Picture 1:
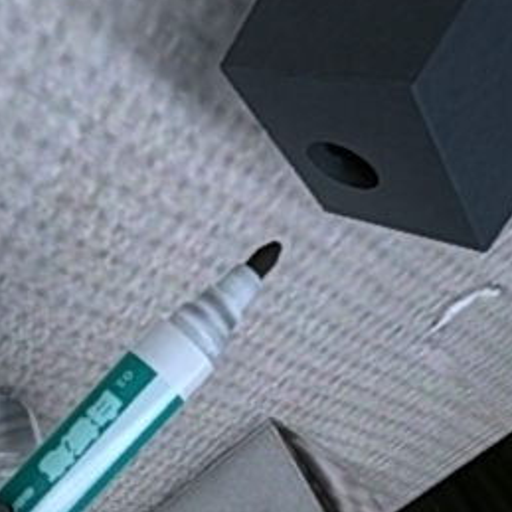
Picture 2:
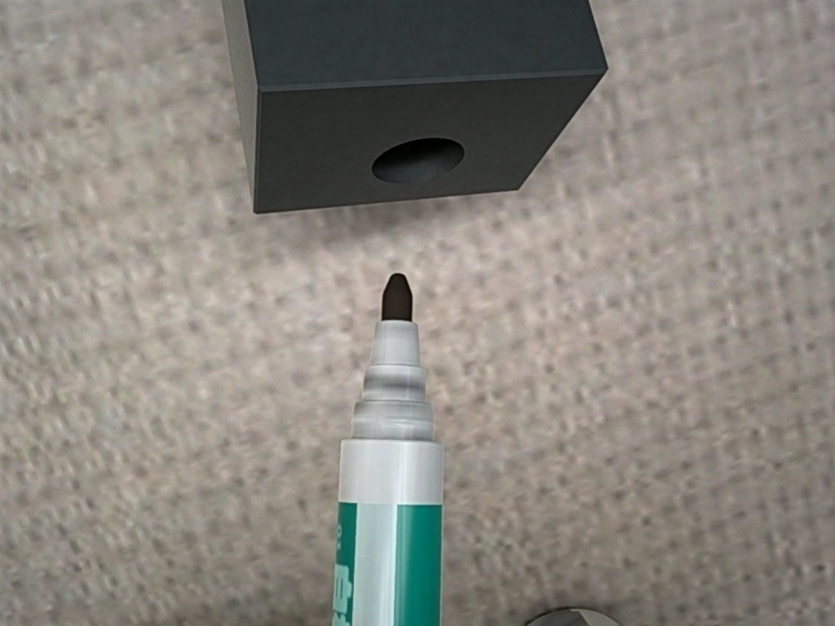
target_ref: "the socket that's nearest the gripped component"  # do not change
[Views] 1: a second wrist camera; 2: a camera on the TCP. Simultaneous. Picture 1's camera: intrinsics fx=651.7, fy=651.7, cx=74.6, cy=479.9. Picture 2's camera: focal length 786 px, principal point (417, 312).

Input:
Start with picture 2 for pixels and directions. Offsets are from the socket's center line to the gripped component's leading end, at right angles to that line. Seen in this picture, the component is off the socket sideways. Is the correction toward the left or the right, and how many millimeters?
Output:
Toward the right, 7.1 mm
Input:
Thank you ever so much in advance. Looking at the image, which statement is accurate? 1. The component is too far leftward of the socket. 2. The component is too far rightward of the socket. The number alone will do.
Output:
1
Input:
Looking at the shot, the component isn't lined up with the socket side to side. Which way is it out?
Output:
Left
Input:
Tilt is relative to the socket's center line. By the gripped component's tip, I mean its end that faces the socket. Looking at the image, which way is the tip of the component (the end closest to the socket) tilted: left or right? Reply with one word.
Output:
right
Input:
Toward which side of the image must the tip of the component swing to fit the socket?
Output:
Left
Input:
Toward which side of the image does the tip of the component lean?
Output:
Right
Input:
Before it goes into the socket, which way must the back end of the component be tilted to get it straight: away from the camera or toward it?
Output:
The back end must be tilted 2° toward the camera.
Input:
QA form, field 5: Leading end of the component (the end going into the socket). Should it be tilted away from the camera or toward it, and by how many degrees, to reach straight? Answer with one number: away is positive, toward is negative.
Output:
2°
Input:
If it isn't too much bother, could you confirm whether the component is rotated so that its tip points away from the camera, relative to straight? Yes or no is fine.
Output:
No
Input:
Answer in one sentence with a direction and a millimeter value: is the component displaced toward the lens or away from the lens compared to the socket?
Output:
It is displaced 5.4 mm toward the lens.
